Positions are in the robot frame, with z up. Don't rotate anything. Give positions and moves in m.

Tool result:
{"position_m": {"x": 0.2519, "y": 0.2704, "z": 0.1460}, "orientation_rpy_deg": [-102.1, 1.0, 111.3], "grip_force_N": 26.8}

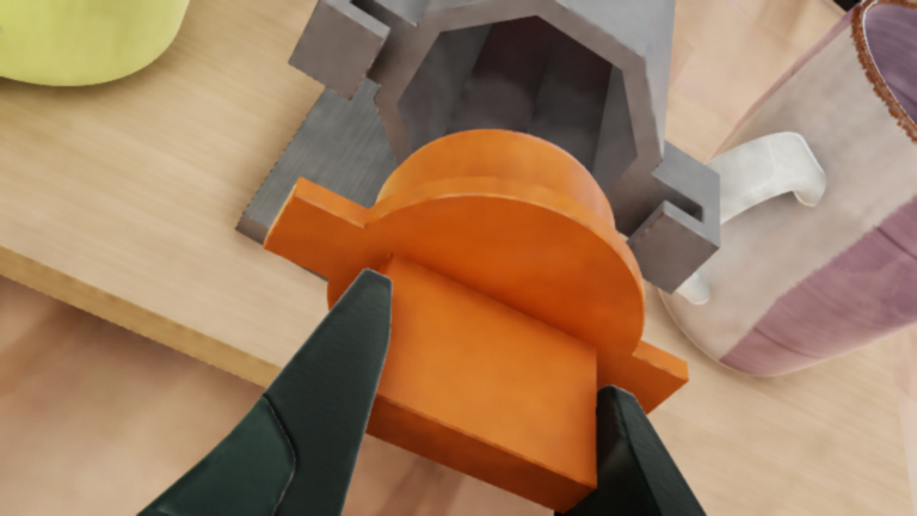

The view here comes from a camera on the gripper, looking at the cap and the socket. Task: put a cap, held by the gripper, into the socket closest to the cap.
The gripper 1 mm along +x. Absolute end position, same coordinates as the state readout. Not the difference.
{"x": 0.2529, "y": 0.2704, "z": 0.1460}
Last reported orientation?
[-102.1, 1.0, 111.3]
